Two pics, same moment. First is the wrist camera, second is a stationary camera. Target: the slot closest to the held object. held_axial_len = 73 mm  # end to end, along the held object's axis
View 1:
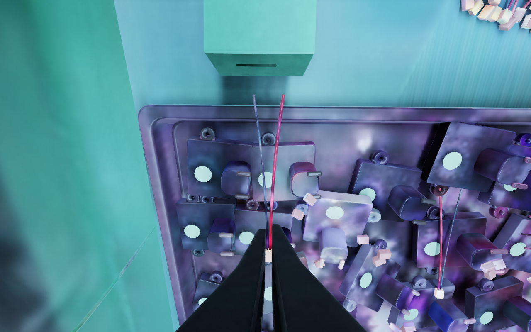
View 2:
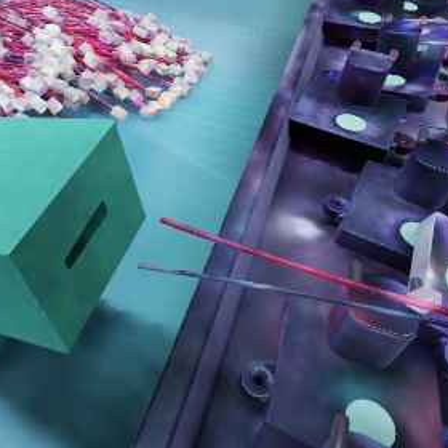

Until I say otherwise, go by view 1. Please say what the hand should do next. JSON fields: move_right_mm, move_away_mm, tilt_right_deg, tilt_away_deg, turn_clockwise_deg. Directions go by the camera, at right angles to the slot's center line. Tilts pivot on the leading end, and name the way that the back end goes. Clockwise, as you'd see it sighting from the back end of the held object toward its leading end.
{"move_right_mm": -4.8, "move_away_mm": -4.9, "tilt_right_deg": -1, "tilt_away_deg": -10, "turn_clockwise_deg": 0}

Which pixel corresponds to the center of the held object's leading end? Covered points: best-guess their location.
(268, 94)

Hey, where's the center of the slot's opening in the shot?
(256, 65)

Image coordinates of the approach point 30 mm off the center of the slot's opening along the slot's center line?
(255, 148)

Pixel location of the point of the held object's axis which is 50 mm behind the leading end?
(267, 214)

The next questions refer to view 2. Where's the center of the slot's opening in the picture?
(87, 233)

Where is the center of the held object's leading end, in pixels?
(149, 241)

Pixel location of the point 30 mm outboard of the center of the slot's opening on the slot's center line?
(254, 259)

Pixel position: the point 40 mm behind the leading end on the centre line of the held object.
(388, 304)

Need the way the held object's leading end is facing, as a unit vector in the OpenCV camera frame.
[-0.92, -0.21, 0.32]

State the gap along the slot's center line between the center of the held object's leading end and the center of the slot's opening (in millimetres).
9.1 mm

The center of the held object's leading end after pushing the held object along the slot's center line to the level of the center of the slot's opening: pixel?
(107, 234)

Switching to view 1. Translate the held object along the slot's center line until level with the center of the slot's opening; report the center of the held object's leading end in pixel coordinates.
(269, 69)

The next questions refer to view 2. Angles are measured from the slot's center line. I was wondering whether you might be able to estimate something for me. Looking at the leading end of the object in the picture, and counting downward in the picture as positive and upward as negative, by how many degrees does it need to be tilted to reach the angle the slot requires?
+6°

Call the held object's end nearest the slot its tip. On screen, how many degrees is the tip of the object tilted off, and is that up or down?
6°, up
